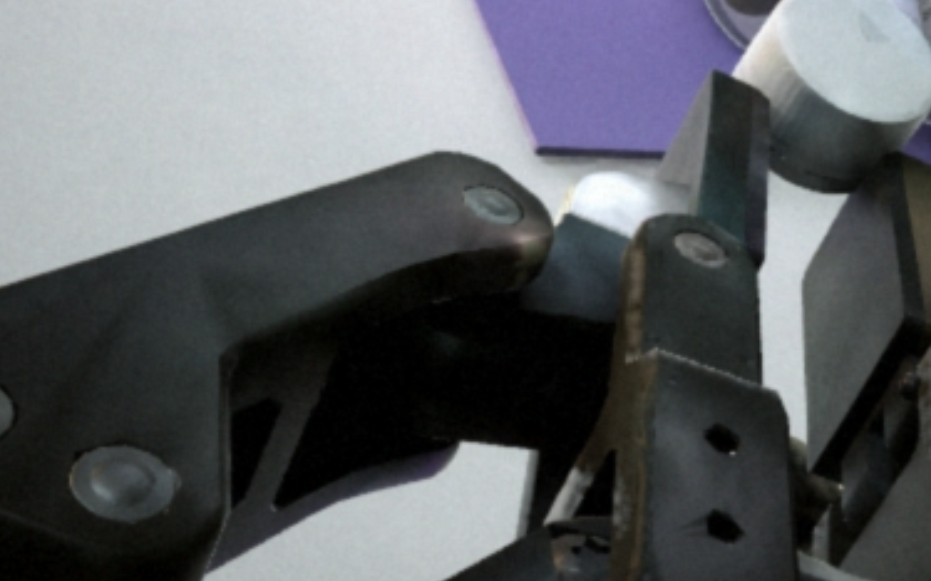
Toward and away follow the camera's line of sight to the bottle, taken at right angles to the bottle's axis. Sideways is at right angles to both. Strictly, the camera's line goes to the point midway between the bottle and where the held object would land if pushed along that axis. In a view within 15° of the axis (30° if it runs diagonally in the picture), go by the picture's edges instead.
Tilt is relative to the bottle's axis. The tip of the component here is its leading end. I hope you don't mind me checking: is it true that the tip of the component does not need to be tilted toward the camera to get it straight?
No
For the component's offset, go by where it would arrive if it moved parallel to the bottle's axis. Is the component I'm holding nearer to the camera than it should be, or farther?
It's farther than it should be.
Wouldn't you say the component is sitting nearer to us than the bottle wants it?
No
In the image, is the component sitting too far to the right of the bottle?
No
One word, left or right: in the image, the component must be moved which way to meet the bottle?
right
